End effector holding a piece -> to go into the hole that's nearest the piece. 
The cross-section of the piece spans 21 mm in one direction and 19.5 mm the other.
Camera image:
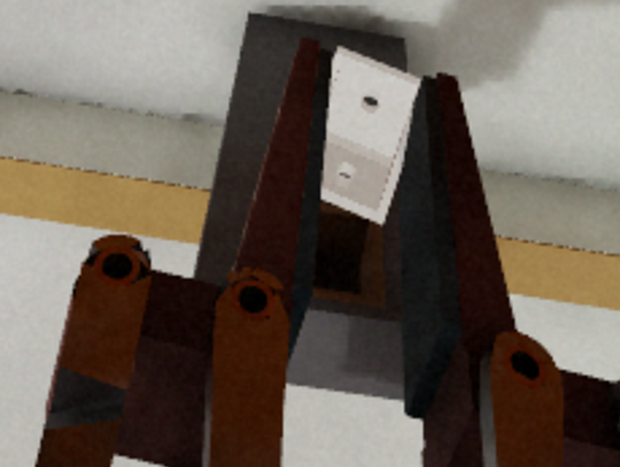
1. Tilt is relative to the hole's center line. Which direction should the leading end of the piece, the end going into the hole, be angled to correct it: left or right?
right

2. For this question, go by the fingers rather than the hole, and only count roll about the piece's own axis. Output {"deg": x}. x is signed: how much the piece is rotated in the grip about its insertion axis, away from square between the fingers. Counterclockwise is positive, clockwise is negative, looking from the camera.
{"deg": -12.3}

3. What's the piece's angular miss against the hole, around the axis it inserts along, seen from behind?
13.9 degrees clockwise

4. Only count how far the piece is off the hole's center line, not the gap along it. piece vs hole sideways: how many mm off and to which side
2 mm, right
